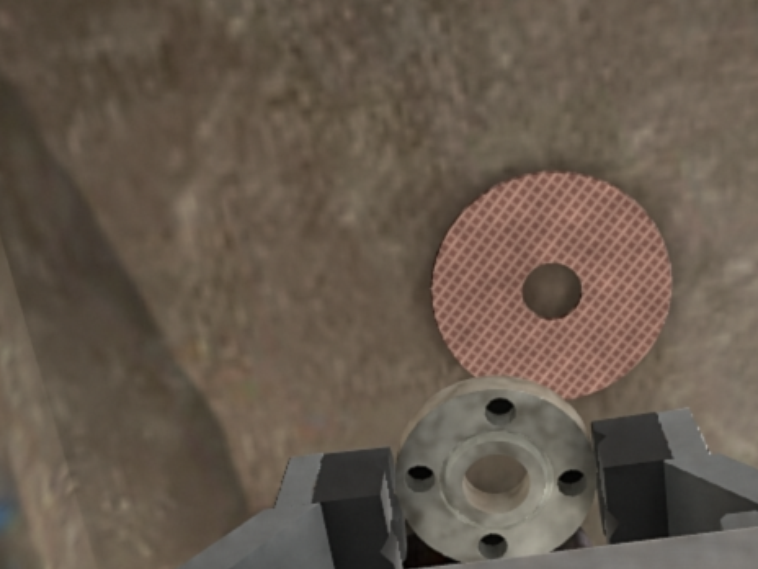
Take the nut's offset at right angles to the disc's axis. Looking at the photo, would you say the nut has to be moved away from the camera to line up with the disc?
Yes
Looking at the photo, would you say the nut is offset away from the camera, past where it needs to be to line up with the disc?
No
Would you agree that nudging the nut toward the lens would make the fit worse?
Yes
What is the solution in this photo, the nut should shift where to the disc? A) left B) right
B
